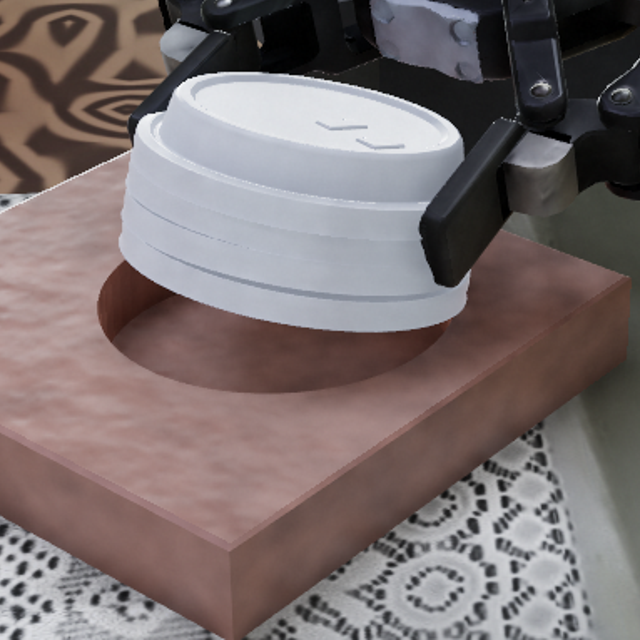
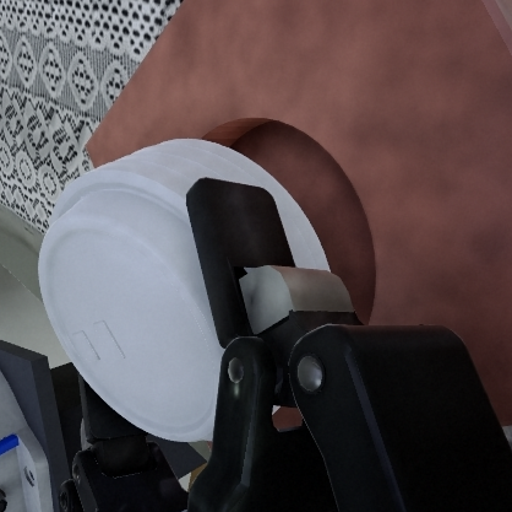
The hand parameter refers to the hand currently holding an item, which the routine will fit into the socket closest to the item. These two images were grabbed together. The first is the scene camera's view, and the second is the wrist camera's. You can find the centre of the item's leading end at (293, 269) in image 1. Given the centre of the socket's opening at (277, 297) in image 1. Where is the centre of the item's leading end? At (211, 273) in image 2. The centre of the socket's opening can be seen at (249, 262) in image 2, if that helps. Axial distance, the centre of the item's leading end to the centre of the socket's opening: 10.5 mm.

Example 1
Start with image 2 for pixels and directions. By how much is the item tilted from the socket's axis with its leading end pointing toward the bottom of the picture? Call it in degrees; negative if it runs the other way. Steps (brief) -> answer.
Leading end at (211, 273)
30 mm back along its center line: (146, 322)
If it were straight, that would be at (131, 295)
The difference has a component of 30.0 px toward the bottom of the picture
At about 3.72 px/mm, that's 30.0 / 3.72 = 8.1 mm
Its back end leans asin(8.1 / 30) = 16° that way, so its leading end points toward the top of the picture
So: -16

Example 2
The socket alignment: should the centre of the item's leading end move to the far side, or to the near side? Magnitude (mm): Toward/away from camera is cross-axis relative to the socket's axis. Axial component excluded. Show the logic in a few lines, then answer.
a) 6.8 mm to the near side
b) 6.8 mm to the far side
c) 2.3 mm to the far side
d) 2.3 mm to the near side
Image 2: leading end at (211, 273), socket at (249, 262)
Image 1: leading end at (293, 269), socket at (277, 297)
Let g be the gap along the axis, d the offset away from image 2's camera, and s the offset downward in image 2
s ≈ 0.3 mm
In image 2 it looks 12.1 mm out along the axis: 0.69 g + 0.72 d = 12.1
In image 1 it looks 6.4 mm out along the axis: 0.87 g - 0.41 d + 0.28 s = 6.4
Solving: g = 10.5 mm, d = 6.8 mm
So: a

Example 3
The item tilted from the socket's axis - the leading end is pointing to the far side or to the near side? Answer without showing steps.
Far side
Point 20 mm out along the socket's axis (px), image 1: (275, 223)
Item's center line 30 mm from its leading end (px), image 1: (315, 147)
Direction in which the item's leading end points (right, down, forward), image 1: [-0.18, 0.95, 0.27]
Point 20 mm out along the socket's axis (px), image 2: (202, 275)
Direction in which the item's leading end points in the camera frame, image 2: [0.58, -0.46, 0.67]
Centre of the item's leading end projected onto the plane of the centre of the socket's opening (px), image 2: (235, 267)
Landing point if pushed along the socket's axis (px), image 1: (294, 308)
